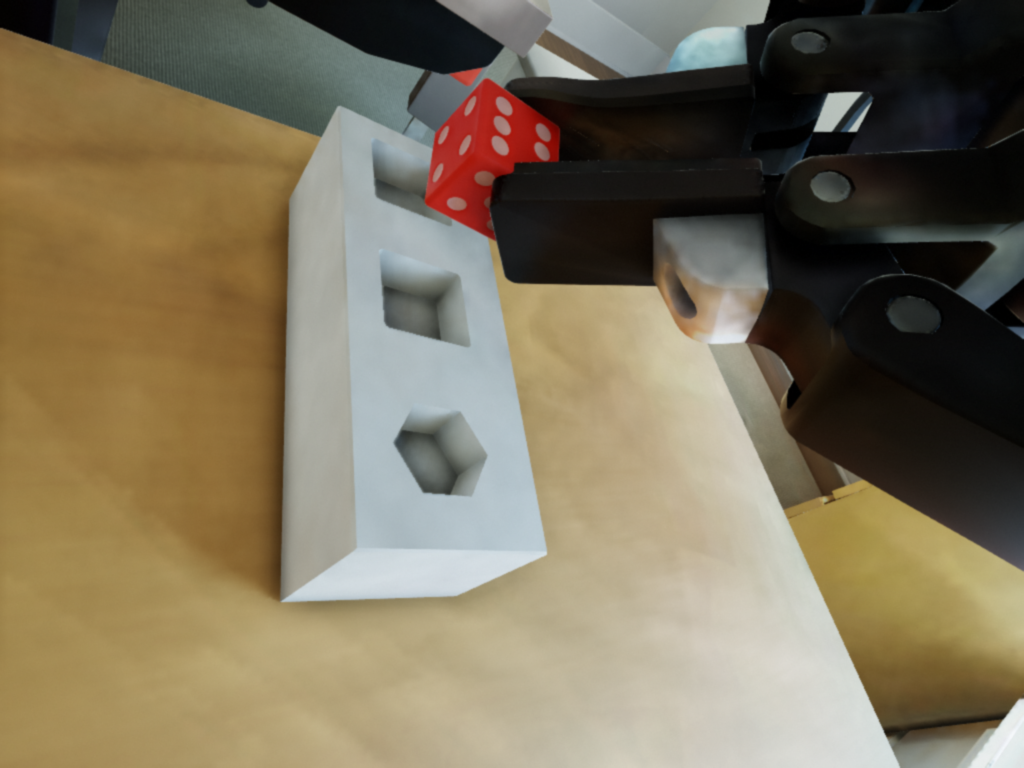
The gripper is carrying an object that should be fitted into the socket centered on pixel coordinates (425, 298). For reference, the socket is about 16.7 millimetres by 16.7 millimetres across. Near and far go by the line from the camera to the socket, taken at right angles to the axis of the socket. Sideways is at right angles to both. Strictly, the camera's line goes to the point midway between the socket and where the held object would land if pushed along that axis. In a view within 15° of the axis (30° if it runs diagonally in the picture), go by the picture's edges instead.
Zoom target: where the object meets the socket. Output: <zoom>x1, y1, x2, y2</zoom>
<zoom>280, 10, 680, 410</zoom>
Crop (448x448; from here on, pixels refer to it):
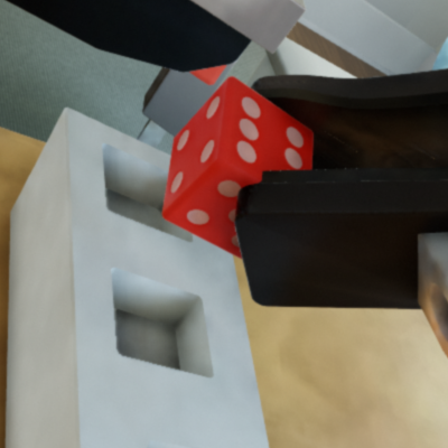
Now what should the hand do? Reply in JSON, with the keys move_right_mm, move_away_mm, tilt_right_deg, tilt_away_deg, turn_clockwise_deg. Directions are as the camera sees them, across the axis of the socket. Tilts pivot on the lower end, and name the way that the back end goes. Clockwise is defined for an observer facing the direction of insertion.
{"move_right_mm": 6.3, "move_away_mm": -9.0, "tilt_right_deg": -7, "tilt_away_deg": 11, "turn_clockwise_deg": -7}
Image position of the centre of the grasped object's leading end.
(209, 201)
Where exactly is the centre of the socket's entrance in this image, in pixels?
(163, 323)
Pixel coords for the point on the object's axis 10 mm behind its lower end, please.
(249, 164)
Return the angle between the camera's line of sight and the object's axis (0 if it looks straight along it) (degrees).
48
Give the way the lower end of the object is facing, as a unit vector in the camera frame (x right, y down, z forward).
[-0.61, 0.26, 0.75]
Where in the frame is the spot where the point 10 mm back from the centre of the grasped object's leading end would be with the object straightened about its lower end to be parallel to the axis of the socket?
(248, 151)
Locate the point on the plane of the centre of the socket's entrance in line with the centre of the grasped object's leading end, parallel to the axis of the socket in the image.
(155, 269)
